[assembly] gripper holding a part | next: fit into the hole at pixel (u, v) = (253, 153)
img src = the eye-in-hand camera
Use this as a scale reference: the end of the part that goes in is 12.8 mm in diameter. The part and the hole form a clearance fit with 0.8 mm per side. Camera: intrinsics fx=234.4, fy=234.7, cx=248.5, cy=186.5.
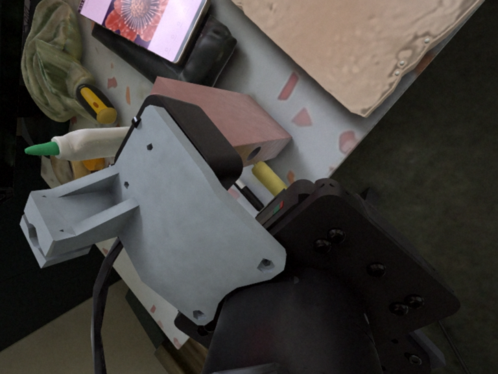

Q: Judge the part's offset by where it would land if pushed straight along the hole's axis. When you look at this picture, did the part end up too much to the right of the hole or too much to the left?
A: left

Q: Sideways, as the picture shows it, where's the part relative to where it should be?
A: Too far left

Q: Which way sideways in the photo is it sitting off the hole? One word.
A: left

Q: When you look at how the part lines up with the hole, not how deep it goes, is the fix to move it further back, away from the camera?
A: No

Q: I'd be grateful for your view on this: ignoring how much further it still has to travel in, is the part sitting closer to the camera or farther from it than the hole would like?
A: farther
